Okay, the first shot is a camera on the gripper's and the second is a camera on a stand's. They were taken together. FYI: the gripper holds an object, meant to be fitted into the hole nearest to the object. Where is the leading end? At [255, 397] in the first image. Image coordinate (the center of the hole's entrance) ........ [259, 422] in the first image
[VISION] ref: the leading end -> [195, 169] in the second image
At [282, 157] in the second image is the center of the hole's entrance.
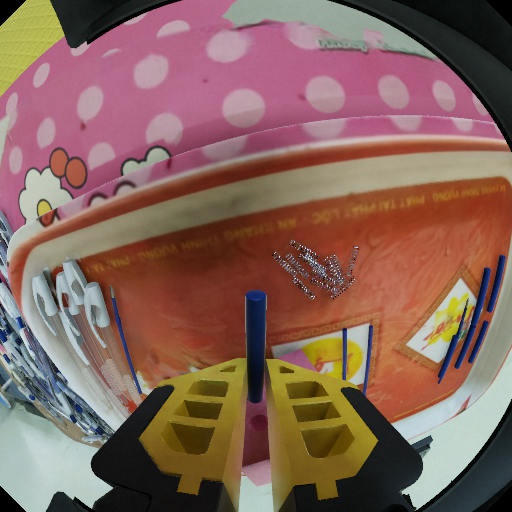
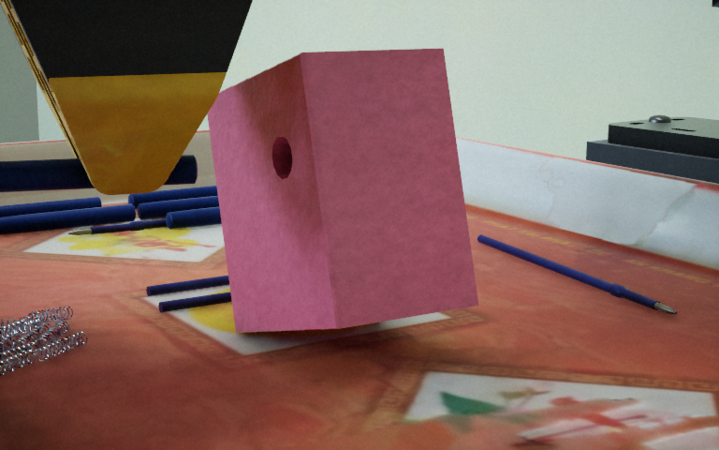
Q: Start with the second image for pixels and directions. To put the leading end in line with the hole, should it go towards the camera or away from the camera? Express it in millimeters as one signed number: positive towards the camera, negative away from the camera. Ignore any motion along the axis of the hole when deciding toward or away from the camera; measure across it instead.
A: 2.8
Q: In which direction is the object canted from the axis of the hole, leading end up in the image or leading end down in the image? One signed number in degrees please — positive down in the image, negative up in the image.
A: 2
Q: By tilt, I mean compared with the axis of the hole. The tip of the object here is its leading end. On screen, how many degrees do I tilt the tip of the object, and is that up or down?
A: 2°, up
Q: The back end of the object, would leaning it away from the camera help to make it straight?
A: No
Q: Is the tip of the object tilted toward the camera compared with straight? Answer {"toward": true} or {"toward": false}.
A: {"toward": true}
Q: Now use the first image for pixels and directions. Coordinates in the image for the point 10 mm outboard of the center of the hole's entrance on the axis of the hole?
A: [255, 413]
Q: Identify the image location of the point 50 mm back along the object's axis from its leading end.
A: [255, 307]
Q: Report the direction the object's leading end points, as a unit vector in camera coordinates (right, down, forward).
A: [0.00, 0.93, 0.36]
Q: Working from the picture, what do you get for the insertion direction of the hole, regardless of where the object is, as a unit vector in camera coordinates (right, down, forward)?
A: [0.20, 0.92, 0.35]
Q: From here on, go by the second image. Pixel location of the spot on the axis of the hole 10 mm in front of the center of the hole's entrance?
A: [244, 160]
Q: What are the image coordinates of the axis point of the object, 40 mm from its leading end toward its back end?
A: [18, 176]
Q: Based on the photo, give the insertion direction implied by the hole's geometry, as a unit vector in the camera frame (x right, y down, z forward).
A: [0.85, -0.10, 0.51]
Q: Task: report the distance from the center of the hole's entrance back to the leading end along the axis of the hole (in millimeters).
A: 21.5 mm
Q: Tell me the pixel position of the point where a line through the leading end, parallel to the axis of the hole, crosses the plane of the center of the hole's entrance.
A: [277, 162]
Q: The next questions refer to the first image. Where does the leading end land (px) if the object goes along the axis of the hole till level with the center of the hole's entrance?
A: [264, 419]
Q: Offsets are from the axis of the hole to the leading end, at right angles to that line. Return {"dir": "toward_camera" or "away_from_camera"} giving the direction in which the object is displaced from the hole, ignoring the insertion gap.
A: {"dir": "away_from_camera"}
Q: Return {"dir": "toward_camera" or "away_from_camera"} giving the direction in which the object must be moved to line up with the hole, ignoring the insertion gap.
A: {"dir": "toward_camera"}
